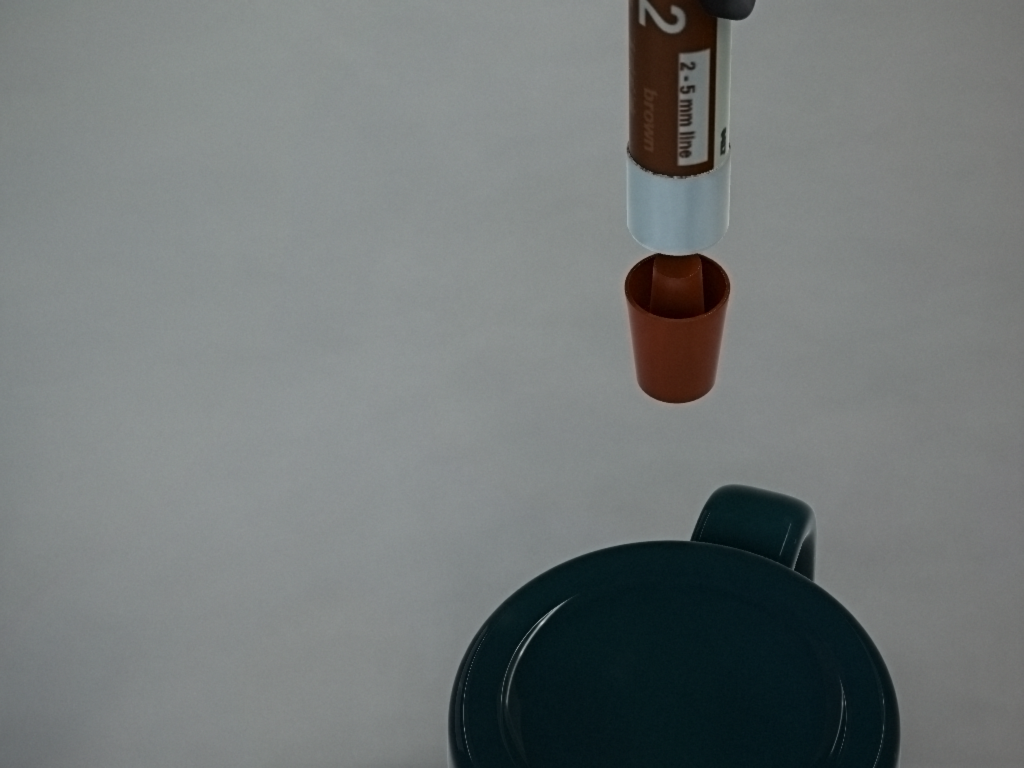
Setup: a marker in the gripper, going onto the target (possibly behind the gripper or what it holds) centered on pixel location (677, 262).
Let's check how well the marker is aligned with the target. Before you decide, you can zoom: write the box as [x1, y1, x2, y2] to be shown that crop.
[600, 100, 830, 330]
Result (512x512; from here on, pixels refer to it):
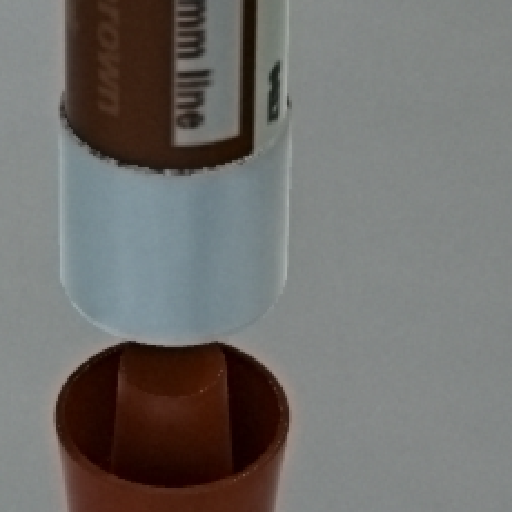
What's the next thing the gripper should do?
Swing the marker's tail end 5° closer to the camera, pivoting on its lower end. Then guide it straight on.
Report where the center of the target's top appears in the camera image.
(173, 361)
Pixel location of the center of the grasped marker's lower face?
(173, 282)
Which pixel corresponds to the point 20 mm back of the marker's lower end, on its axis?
(177, 70)
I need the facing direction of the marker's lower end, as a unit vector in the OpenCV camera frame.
[0.03, 0.76, 0.65]
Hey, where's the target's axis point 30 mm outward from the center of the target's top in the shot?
(178, 65)
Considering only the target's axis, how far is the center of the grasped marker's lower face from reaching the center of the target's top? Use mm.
8.2 mm
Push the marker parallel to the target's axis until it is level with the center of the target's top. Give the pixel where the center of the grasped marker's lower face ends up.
(171, 360)
